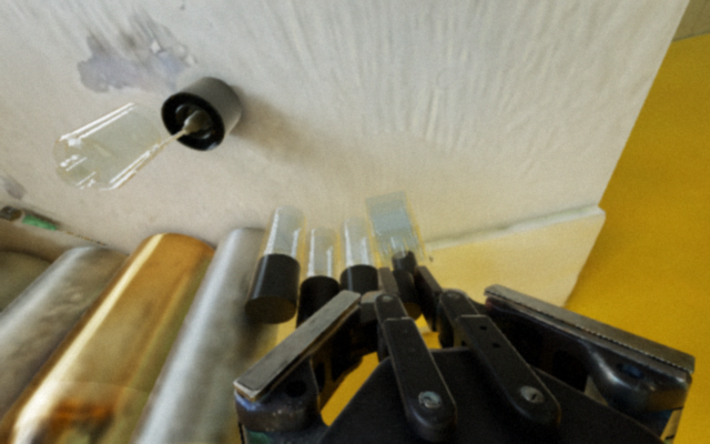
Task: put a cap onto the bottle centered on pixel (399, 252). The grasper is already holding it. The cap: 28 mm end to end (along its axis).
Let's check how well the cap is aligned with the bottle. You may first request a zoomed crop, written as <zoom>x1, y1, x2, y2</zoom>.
<zoom>340, 200, 460, 320</zoom>
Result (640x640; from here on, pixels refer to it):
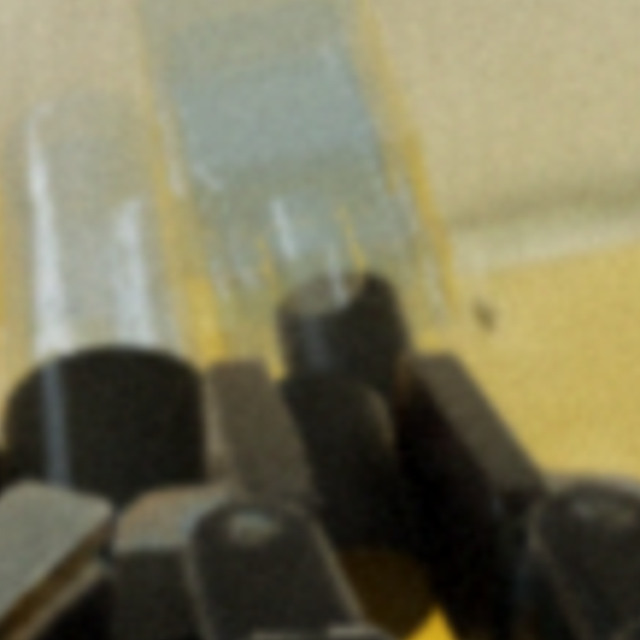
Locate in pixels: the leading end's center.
[309, 428]
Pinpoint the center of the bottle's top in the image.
[318, 283]
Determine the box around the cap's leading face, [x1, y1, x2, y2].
[234, 370, 385, 482]
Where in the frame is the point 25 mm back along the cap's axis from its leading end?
[349, 589]
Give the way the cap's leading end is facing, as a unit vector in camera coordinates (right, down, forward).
[-0.04, -0.53, 0.85]
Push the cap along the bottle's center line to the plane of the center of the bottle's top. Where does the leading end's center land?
[284, 321]
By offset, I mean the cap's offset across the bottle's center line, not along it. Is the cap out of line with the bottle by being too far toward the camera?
No
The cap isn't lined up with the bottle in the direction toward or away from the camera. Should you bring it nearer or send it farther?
Nearer
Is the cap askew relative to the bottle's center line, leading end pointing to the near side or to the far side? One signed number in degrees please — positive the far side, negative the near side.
7
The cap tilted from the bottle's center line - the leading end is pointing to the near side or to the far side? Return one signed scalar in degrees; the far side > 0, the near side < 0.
7
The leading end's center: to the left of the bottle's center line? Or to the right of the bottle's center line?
left
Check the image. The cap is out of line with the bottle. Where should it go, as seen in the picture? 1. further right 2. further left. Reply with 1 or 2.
1
